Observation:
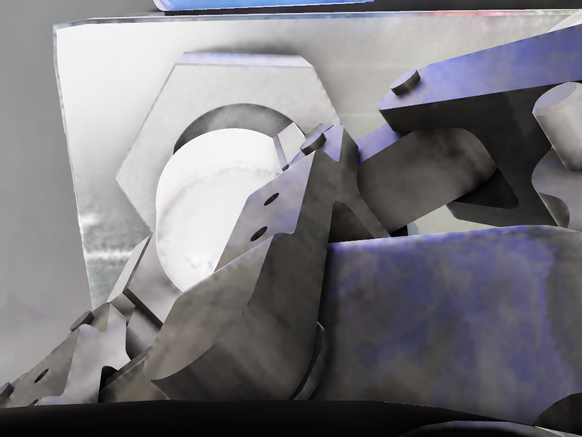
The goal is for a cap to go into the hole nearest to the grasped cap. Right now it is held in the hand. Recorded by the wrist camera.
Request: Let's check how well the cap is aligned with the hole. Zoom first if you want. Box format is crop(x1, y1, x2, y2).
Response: crop(20, 0, 360, 340)
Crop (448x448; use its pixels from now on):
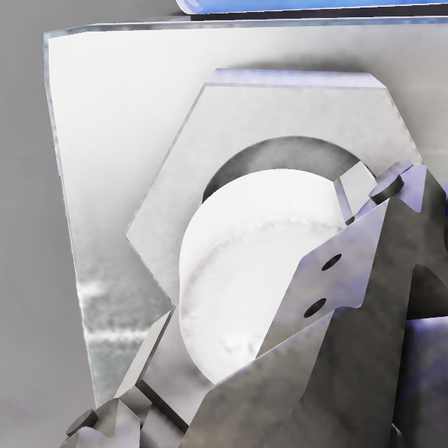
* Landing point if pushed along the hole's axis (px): x=281, y=256
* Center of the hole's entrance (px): x=295, y=236
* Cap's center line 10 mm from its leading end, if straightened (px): x=281, y=281

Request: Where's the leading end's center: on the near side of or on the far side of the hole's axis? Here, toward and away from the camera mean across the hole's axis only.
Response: Far side

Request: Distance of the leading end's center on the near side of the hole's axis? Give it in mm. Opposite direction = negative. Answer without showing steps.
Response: -4

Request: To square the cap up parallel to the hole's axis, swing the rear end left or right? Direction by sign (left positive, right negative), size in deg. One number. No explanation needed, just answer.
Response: 4
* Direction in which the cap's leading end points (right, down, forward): [-0.16, -0.45, 0.88]
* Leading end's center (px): x=281, y=264

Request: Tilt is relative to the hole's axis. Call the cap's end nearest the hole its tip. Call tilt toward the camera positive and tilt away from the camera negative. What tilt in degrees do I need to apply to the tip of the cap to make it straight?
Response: -5°
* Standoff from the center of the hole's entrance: 5 mm
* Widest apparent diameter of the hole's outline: 199 px
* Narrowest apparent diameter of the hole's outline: 190 px
